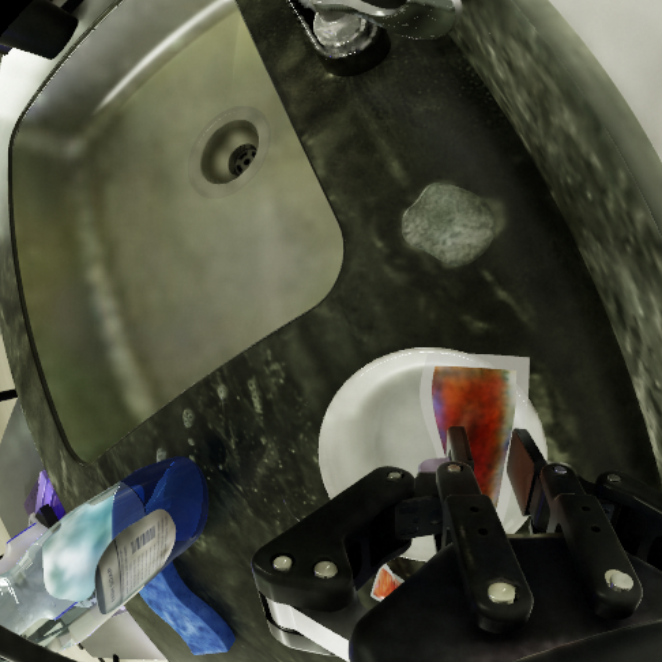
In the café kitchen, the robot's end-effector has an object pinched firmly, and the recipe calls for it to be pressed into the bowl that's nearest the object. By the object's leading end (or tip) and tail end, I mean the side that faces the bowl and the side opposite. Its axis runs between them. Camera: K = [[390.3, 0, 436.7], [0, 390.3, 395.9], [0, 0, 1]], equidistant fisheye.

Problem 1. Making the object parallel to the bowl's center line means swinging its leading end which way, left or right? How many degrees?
Right, 6.8°

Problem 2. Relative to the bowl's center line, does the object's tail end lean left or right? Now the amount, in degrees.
Right, 6.8°

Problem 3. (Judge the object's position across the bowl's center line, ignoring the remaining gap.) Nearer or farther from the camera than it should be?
nearer

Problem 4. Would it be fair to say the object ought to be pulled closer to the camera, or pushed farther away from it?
pushed

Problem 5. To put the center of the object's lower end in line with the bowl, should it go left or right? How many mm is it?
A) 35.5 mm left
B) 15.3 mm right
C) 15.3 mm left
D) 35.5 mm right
C

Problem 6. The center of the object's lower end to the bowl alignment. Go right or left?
Left
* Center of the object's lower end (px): x=464, y=455
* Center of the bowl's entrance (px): x=429, y=466
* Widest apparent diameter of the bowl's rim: 221 px
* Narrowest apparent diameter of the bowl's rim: 204 px
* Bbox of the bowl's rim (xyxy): [322, 352, 542, 558]
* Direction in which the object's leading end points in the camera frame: [-0.03, -0.26, 0.96]
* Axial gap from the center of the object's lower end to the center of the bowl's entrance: 14.5 mm
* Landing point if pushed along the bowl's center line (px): x=464, y=445
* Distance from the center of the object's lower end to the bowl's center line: 21.1 mm
